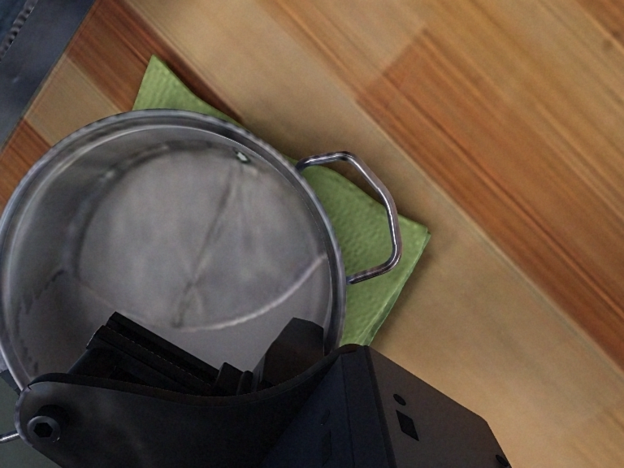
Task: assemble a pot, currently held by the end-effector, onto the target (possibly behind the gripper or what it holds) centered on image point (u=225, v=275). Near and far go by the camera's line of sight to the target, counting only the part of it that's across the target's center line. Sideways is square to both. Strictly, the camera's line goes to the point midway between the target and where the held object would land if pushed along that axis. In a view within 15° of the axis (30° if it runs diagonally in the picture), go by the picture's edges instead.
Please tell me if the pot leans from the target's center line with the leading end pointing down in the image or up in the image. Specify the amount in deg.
Down, 1.5°
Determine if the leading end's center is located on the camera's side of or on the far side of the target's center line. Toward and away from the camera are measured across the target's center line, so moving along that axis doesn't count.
Far side
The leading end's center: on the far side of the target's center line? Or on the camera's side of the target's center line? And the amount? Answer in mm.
Far side, 2 mm
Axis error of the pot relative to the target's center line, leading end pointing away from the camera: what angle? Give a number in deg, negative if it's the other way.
13.8
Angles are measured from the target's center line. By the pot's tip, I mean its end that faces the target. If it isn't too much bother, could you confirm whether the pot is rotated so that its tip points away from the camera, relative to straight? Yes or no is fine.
Yes
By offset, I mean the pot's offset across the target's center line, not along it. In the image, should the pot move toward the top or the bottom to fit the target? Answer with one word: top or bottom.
bottom
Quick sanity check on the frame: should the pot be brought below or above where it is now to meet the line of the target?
Below
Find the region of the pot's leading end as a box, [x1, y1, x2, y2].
[70, 145, 326, 404]
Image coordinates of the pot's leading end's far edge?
[93, 346]
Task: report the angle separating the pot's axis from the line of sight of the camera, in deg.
19.4°
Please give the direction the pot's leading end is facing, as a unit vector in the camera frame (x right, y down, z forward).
[0.08, -0.07, 0.99]
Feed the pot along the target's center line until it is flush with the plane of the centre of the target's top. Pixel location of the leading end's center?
[213, 266]
